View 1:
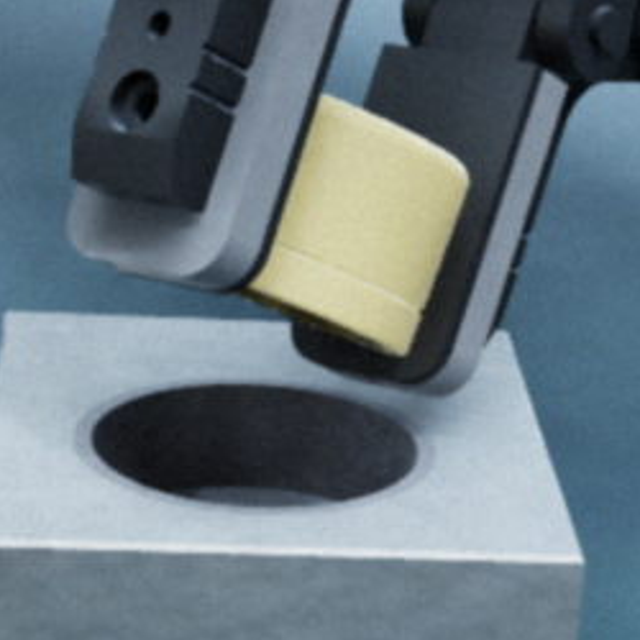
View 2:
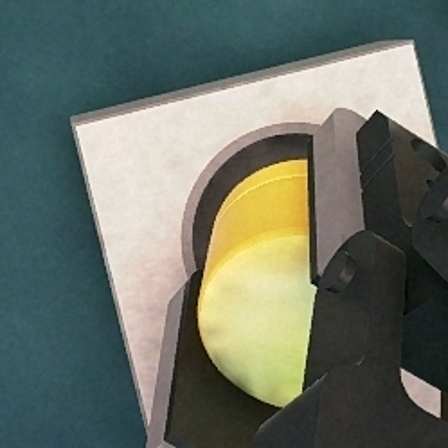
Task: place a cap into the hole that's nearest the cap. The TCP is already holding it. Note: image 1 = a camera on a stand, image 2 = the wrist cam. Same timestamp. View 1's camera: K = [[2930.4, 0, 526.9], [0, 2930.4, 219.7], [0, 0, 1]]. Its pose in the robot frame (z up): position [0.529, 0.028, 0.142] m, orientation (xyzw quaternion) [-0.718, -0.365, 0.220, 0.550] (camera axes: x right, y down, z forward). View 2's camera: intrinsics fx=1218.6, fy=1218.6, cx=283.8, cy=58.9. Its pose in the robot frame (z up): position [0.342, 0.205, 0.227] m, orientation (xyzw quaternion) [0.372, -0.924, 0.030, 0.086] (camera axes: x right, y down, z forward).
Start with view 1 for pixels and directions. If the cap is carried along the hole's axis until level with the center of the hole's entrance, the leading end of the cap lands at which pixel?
(255, 444)
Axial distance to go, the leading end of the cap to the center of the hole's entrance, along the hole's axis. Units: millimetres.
16 mm
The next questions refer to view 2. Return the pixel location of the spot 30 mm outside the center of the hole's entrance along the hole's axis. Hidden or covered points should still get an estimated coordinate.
(332, 266)
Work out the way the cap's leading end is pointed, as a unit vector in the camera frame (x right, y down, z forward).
[0.09, -0.41, 0.91]
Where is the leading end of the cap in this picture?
(313, 247)
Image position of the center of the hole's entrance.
(294, 235)
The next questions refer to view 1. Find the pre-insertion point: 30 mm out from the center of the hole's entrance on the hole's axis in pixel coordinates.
(272, 176)
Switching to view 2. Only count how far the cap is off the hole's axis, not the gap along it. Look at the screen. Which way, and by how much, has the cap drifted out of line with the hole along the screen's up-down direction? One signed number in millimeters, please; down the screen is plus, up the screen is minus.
-1 mm
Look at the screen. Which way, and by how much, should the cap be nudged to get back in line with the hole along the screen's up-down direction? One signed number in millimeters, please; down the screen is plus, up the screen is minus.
+1 mm
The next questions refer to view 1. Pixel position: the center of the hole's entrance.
(255, 442)
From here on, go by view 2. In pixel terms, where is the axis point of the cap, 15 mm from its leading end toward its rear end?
(306, 303)
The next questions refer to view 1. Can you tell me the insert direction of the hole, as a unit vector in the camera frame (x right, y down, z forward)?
[-0.09, 0.95, 0.30]
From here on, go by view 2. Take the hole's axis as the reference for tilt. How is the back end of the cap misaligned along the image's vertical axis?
Tilted down
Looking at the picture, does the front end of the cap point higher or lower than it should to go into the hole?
higher
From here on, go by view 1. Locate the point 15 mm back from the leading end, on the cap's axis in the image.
(318, 169)
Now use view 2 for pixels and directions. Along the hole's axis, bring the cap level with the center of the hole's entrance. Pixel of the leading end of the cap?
(293, 231)
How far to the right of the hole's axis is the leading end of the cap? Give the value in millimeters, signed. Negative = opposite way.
0
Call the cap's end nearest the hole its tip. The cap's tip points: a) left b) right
b
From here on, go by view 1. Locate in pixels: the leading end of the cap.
(264, 300)
